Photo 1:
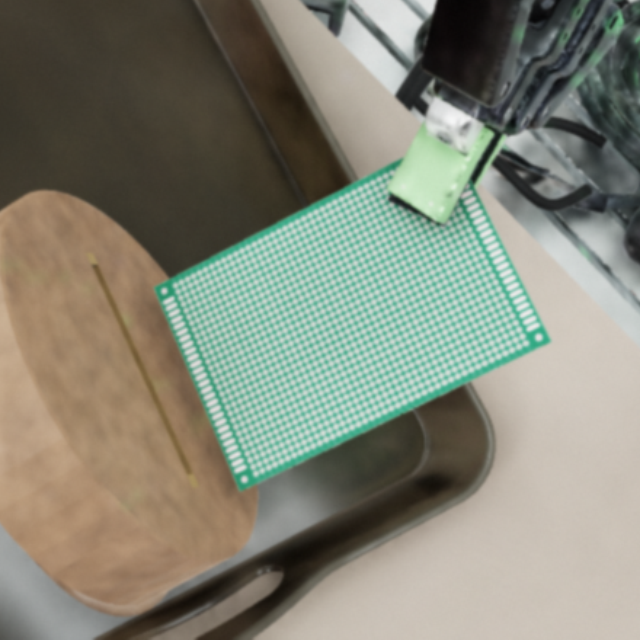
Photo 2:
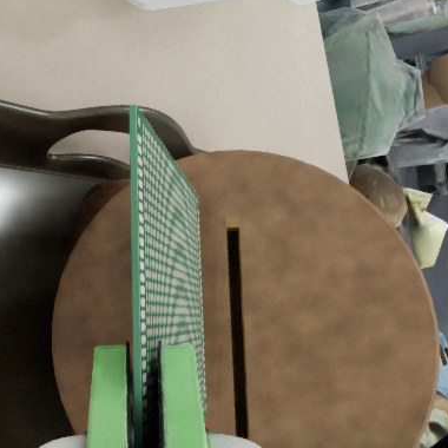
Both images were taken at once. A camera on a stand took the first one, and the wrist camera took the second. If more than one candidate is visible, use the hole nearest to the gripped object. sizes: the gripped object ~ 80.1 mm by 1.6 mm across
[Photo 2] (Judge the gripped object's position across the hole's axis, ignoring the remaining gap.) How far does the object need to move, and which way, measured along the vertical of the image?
13 mm toward the bottom
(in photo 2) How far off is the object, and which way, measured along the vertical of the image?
13 mm toward the top
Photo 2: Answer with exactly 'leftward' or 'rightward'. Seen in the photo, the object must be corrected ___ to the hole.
rightward
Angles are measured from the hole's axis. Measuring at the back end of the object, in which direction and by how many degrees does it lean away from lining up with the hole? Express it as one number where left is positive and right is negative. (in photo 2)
+5.4°
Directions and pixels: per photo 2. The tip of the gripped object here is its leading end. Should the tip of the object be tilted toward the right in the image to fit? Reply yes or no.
no
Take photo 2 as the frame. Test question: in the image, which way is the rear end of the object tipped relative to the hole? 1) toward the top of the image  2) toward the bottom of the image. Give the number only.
1
